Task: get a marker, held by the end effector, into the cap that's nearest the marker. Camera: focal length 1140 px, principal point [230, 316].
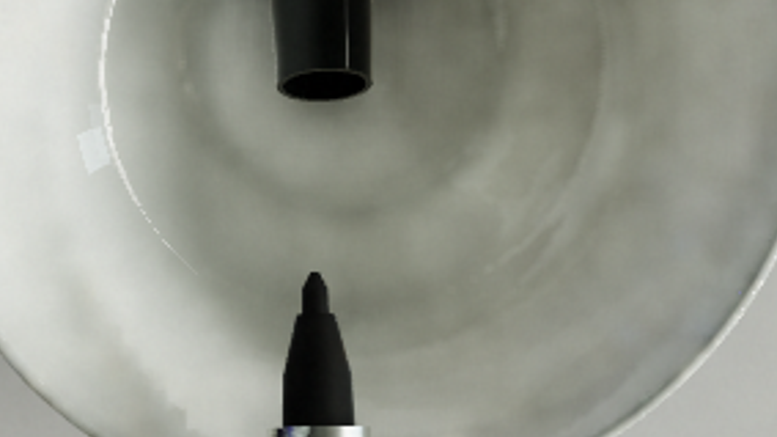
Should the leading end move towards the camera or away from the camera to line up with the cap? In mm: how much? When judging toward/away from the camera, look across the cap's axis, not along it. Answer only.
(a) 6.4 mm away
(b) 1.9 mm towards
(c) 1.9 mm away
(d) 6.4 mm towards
a

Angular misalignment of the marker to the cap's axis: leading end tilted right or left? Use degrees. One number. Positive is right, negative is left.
0

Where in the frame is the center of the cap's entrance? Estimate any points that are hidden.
[324, 85]

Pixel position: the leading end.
[314, 271]

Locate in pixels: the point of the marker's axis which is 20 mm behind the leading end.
[318, 402]

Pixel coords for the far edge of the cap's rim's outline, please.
[324, 99]

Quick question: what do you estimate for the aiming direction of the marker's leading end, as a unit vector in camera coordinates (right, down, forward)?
[-0.02, -0.99, 0.14]

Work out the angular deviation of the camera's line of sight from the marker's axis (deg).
80 degrees

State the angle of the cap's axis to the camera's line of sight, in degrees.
70 degrees

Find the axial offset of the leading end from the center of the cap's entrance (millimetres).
31.6 mm

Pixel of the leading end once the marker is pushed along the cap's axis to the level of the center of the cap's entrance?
[309, 72]
